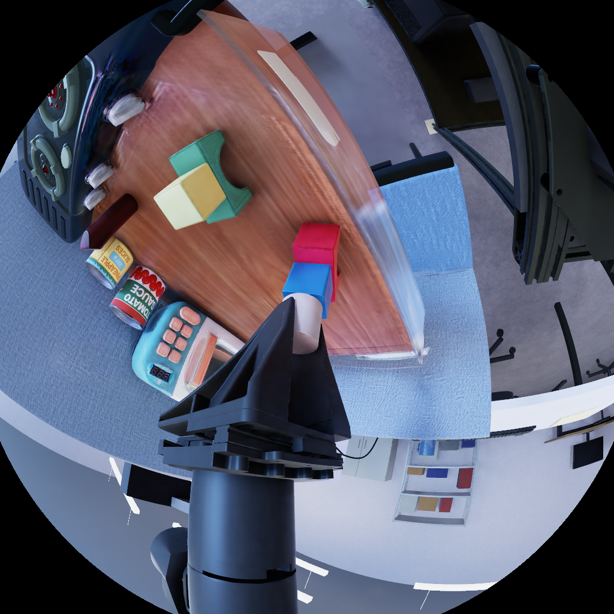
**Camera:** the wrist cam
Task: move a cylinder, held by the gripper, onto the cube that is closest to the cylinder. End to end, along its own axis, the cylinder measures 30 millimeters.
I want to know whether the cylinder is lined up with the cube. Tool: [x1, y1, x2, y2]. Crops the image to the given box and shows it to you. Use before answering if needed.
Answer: [260, 260, 360, 360]
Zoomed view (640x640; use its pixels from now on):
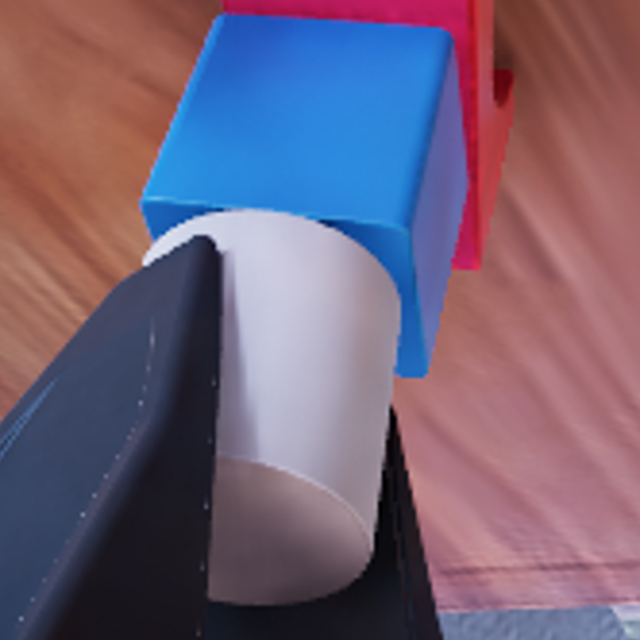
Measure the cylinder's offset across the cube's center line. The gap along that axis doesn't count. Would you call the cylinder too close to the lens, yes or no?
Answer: Yes
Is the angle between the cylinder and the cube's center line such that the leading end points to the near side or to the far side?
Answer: Far side
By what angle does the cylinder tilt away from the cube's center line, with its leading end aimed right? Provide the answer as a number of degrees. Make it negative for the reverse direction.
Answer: -5
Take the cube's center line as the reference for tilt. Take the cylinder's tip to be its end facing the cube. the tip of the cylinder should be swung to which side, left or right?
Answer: right
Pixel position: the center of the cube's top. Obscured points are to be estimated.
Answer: (289, 294)
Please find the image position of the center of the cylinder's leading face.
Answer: (269, 298)
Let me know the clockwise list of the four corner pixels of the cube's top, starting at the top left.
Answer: (135, 198), (410, 227), (430, 382), (189, 350)
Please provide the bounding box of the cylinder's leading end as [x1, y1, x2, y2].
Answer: [140, 207, 400, 377]
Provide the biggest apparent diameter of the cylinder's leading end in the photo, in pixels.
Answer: 263
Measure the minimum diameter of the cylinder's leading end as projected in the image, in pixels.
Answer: 165
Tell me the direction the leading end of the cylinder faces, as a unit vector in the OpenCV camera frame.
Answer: [0.14, -0.77, 0.63]
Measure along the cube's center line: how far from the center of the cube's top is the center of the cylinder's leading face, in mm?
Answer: 3.1 mm
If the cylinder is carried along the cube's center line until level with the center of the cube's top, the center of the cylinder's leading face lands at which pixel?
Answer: (277, 275)
